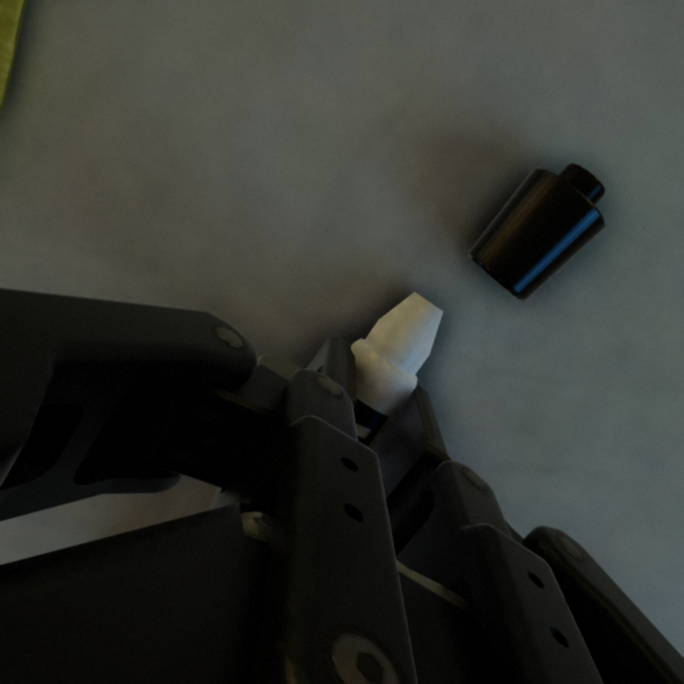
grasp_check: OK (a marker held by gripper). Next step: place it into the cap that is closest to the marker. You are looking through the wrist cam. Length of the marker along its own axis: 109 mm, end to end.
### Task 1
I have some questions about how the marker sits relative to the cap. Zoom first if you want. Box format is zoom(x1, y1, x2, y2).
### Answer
zoom(290, 210, 550, 470)
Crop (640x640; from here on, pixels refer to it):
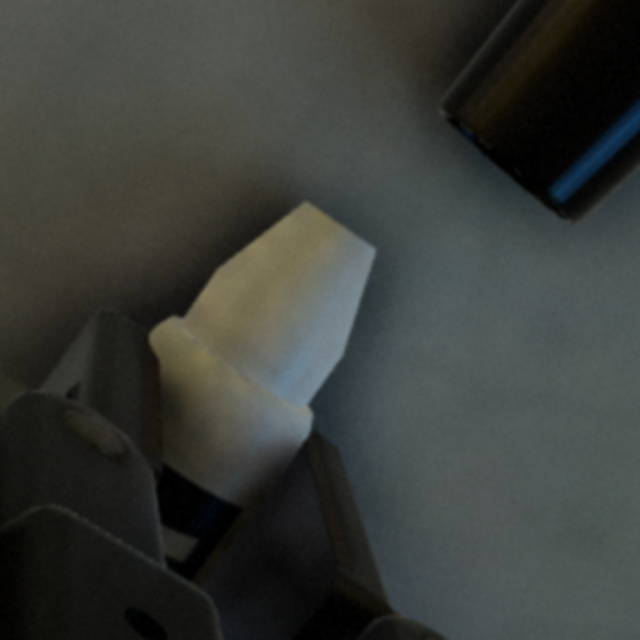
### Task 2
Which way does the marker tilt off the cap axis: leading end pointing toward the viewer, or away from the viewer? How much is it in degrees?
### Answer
away, 3°
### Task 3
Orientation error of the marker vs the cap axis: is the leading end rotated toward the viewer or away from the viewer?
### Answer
away
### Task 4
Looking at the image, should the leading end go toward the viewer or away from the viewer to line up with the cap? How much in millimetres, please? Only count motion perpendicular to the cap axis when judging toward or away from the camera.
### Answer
Unclear from this view: somewhere between 4.0 mm toward and 9.0 mm away. I'd look again from closer, or from another side.
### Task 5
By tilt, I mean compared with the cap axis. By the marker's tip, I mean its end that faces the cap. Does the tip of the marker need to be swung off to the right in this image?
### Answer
Yes.
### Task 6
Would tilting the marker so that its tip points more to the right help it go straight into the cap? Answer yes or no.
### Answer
yes
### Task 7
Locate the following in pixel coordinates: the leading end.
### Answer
[341, 225]
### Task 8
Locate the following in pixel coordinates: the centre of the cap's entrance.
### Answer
[504, 166]
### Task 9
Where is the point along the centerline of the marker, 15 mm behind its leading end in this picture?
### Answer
[250, 354]
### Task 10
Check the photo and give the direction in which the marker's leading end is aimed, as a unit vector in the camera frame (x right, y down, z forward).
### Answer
[0.56, -0.82, -0.14]
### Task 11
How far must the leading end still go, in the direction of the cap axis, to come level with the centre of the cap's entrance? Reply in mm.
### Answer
13.7 mm
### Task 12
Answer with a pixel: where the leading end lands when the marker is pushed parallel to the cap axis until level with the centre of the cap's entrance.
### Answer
[441, 113]
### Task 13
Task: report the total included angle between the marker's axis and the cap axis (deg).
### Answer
7°
